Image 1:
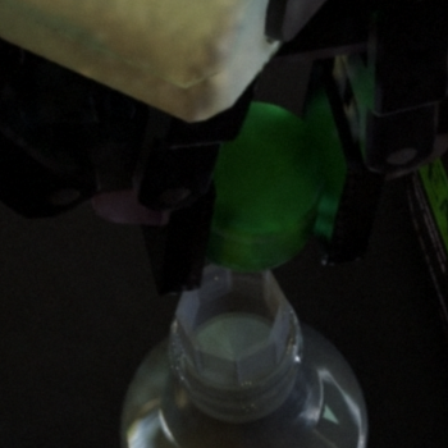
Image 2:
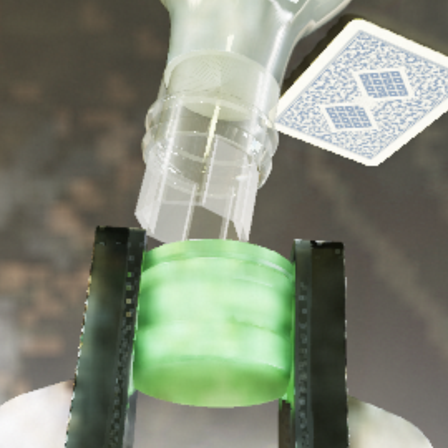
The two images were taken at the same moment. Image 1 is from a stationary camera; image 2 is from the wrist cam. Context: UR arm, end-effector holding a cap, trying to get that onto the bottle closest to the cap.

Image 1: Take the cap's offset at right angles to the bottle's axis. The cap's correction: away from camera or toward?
Toward the camera.
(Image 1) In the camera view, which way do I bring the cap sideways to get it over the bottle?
To the left
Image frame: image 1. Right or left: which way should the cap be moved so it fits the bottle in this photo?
left
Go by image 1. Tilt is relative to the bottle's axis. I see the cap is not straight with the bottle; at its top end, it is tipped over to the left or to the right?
It is tipped to the right.
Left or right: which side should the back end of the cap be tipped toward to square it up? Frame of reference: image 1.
Left
